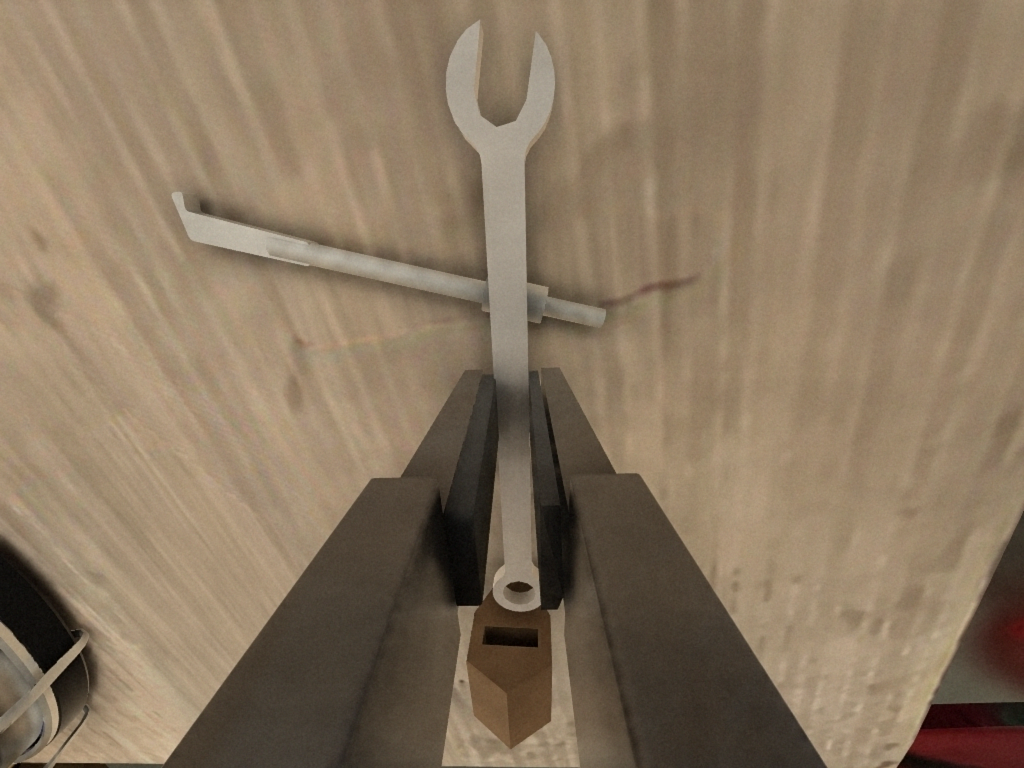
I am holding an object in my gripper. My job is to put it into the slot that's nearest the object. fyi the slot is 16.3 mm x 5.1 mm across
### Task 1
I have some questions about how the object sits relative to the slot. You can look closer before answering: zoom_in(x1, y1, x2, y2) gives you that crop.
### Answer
zoom_in(420, 400, 710, 690)
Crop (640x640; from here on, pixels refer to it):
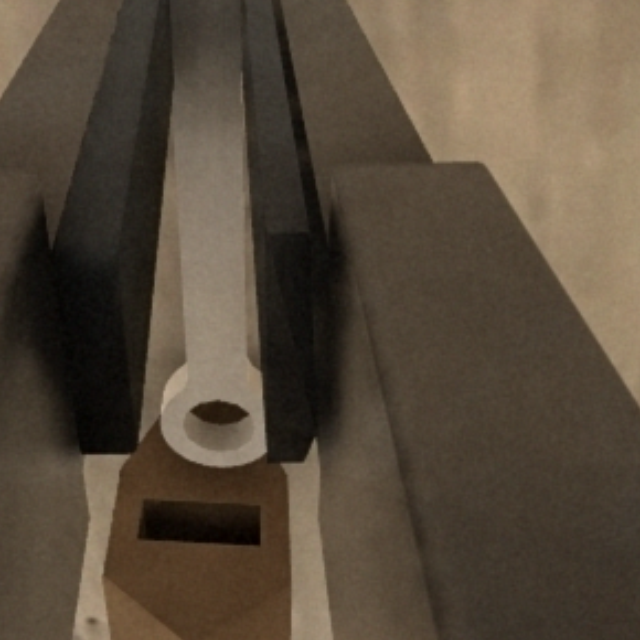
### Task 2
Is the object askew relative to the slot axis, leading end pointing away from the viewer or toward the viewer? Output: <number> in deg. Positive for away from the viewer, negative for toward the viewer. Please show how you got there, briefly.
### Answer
Leading end at (221, 453)
50 mm back along its center line: (206, 128)
If it were straight, that would be at (209, 136)
The difference has a component of 8.3 px away from the viewer
At about 5.62 px/mm, that's 8.3 / 5.62 = 1.5 mm
Its tail end leans asin(1.5 / 50) = 2° that way, so its leading end points toward the viewer
So: -2
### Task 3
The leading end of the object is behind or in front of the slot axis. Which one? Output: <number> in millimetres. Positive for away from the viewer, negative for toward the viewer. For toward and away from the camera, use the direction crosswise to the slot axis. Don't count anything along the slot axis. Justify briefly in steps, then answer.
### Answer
Leading end at (221, 453), slot at (199, 521)
Gap along the axis ≈ 10.9 mm
Pushed straight in, it lands at (223, 506)
Its miss has a component of 14.3 px away from the viewer
Scale that way ≈ 7.9 px/mm
Offset = 14.3 / 7.9 = 1.8 mm
So: 1.8
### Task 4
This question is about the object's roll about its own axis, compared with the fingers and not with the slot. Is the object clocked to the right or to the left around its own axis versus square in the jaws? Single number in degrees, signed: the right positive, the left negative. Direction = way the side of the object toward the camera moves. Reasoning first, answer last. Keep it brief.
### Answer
Across its leading end, its midline runs from (187, 452) to (254, 454)
Square in the fingers, that would run from (187, 453) to (254, 452)
So it's rolled about 2° to the left
So: -2
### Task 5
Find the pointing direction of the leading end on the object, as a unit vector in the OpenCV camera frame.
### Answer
[0.04, 0.93, 0.36]
